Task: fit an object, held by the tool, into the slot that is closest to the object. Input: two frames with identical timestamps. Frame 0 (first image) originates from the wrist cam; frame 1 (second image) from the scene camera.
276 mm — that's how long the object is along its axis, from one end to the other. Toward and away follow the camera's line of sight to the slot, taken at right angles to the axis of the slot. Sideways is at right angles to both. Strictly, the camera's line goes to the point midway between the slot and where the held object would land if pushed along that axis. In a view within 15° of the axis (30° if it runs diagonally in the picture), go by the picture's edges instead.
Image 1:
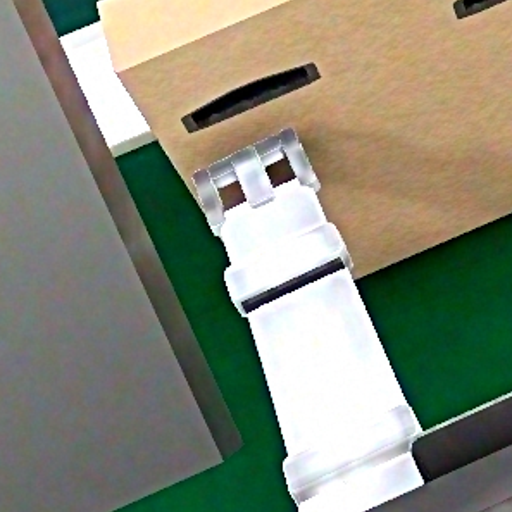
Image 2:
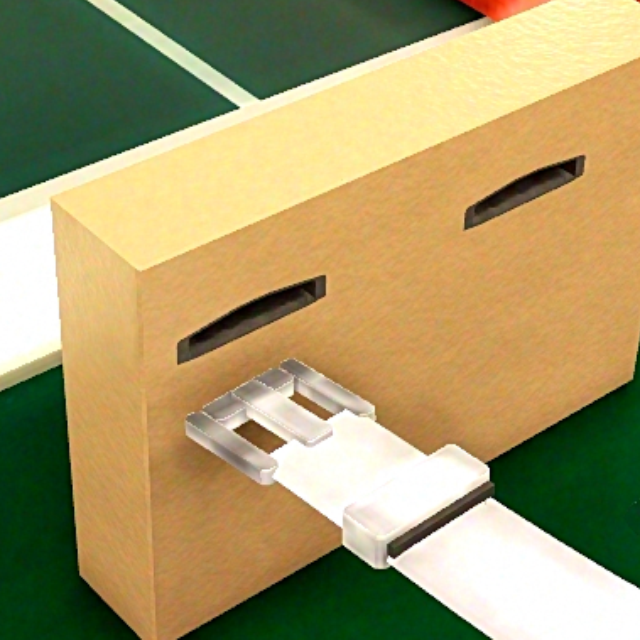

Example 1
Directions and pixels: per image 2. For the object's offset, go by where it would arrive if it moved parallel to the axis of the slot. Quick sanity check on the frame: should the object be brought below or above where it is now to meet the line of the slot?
Above
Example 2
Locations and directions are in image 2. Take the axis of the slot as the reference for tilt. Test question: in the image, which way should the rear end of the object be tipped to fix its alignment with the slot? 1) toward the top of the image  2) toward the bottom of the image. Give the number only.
2
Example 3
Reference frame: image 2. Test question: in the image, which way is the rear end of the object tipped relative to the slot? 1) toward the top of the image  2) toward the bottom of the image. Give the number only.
1
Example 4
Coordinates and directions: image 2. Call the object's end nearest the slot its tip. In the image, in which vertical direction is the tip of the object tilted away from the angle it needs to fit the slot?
Down
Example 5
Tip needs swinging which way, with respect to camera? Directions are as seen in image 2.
Toward the camera.
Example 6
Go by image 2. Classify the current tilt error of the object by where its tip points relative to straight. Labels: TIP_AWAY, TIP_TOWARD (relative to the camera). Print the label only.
TIP_AWAY
